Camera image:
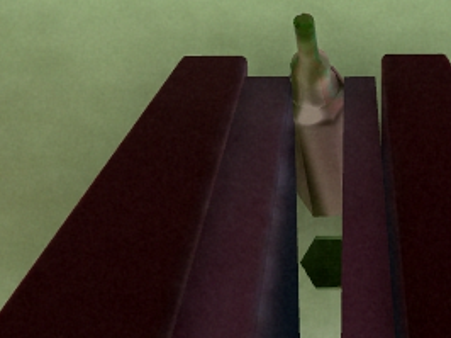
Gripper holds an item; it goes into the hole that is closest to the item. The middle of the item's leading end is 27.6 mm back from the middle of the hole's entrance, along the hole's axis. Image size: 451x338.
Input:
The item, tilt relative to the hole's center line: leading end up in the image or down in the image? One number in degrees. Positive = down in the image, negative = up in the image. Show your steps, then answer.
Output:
Leading end at [329, 196]
20 mm back along its center line: [310, 63]
If it were straight, that would be at [343, 173]
The difference has a component of 112.6 px up in the image
At about 16.82 px/mm, that's 112.6 / 16.82 = 6.7 mm
Its rear end leans asin(6.7 / 20) = 20° that way, so its leading end points down in the image
=> 20

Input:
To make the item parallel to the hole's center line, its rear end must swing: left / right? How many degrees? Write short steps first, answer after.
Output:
Leading end at [329, 196]
20 mm back along its center line: [310, 63]
If it were straight, that would be at [343, 173]
The difference has a component of 33.0 px left
At about 16.93 px/mm, that's 33.0 / 16.93 = 1.9 mm
Its rear end leans asin(1.9 / 20) = 5° that way, so its leading end points right
=> right, 5°

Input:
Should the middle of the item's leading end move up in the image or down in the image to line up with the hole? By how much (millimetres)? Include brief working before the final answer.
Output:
Leading end at [329, 196], hole at [332, 262]
Gap along the axis ≈ 27.6 mm
Pushed straight in, it lands at [318, 213]
Its miss has a component of 48.4 px up in the image
Scale that way ≈ 10.07 px/mm
Offset = 48.4 / 10.07 = 4.8 mm
=> down, 4.8 mm

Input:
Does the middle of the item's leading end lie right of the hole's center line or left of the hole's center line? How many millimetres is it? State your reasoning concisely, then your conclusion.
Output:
Leading end at [329, 196], hole at [332, 262]
Gap along the axis ≈ 27.6 mm
Pushed straight in, it lands at [318, 213]
Its miss has a component of 14.0 px left
Scale that way ≈ 9.95 px/mm
Offset = 14.0 / 9.95 = 1.4 mm
=> left, 1.4 mm
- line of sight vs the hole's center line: 2°
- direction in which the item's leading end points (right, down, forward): [0.04, 0.49, 0.87]
